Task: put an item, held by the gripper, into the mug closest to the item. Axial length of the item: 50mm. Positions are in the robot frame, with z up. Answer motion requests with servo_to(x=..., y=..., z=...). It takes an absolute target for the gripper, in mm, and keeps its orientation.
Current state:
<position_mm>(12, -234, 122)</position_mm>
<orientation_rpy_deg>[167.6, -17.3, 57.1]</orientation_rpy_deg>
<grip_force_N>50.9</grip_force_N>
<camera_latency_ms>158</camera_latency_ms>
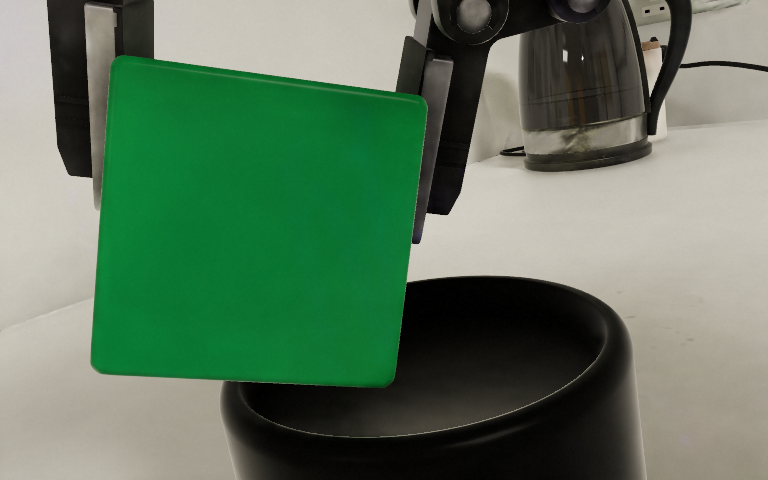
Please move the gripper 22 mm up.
servo_to(x=12, y=-234, z=144)
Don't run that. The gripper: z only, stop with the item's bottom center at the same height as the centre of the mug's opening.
servo_to(x=12, y=-234, z=113)
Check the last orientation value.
[167.6, -17.3, 57.1]
